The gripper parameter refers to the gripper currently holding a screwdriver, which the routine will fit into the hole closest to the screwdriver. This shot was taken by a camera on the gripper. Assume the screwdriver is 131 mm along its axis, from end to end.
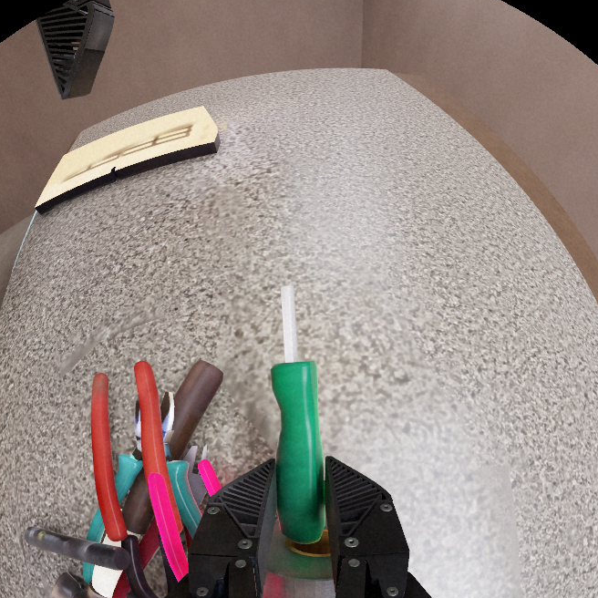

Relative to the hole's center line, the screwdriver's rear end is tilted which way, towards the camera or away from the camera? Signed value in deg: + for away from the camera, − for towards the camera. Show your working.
Leading end at x=305, y=538
50 mm back along its center line: x=300, y=452
If it were straight, that would be at x=301, y=451
The difference has a component of 1.5 px towards the camera
At about 0.47 px/mm, that's 1.5 / 0.47 = 3.2 mm
Its rear end leans asin(3.2 / 50) = 4° that way, so its leading end points away from the camera
So: -4
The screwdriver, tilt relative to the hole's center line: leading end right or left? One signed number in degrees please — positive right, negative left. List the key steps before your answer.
Leading end at x=305, y=538
50 mm back along its center line: x=300, y=452
If it were straight, that would be at x=301, y=451
The difference has a component of 0.8 px left
At about 2.0 px/mm, that's 0.8 / 2.0 = 0.4 mm
Its rear end leans asin(0.4 / 50) = 0° that way
So: 0
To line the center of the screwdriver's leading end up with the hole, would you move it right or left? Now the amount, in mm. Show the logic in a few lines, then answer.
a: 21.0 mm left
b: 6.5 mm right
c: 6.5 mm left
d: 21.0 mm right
Leading end at x=305, y=538, hole at x=317, y=541
Gap along the axis ≈ 2.1 mm
Pushed straight in, it lands at x=305, y=542
Its miss has a component of 11.9 px left
Scale that way ≈ 1.82 px/mm
Offset = 11.9 / 1.82 = 6.5 mm
So: b
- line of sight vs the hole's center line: 61°
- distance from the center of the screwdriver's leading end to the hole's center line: 6.5 mm
